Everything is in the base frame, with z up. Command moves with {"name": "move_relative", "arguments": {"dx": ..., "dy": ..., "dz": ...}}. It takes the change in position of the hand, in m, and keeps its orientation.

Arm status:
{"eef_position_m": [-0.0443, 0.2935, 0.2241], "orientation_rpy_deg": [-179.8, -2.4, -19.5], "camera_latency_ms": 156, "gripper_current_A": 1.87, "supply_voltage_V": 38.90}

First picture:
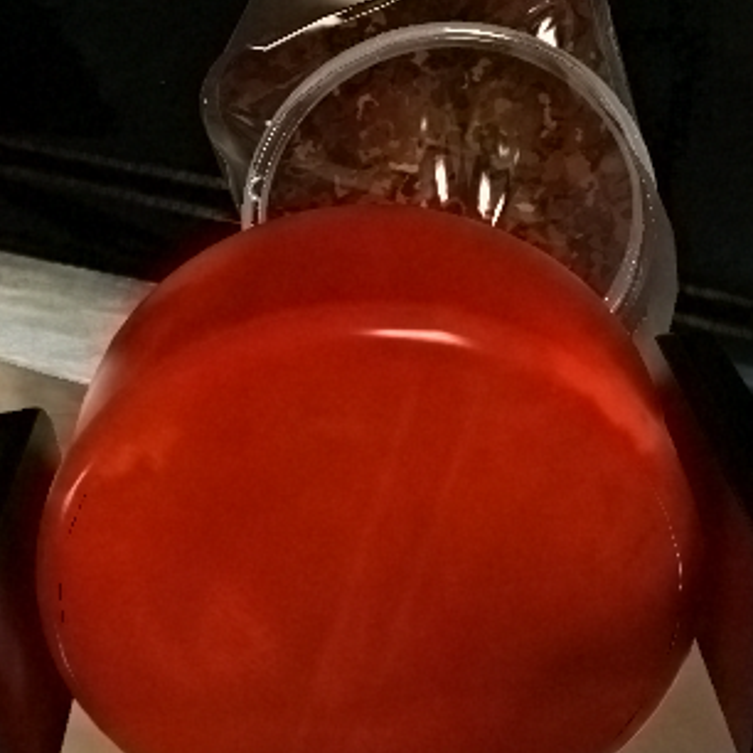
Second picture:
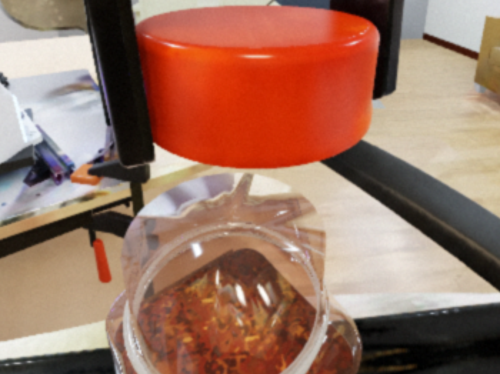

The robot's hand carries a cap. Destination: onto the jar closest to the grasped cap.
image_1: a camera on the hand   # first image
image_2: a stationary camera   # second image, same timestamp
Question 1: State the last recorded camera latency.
156 ms

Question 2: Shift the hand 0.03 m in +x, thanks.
{"name": "move_relative", "arguments": {"dx": 0.0300, "dy": 0.0000, "dz": 0.0000}}
